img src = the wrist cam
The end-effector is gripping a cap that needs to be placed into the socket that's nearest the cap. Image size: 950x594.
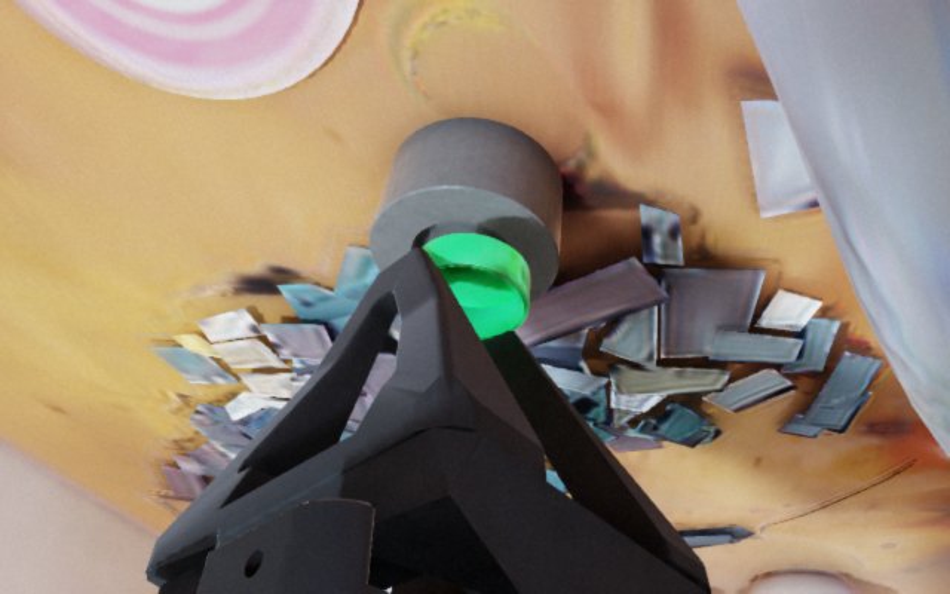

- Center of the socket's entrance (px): x=463, y=259
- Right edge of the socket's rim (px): x=515, y=268
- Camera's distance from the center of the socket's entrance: 18.8 cm
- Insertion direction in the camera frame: [0.12, -0.78, 0.61]

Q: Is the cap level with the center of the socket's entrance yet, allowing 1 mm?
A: No
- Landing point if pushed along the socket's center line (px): x=481, y=214
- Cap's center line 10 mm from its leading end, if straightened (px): x=467, y=302

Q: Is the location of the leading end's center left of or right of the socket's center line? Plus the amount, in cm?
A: Right, 0.30 cm

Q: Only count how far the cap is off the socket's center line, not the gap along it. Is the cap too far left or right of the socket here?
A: right

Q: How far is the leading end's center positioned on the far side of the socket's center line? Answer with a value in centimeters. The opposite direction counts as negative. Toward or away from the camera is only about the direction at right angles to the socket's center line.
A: -1.94

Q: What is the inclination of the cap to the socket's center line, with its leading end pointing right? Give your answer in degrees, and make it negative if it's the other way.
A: 0

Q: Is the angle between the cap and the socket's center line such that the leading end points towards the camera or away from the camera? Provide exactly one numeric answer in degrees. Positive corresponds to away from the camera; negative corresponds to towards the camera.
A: 0
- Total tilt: 0 deg
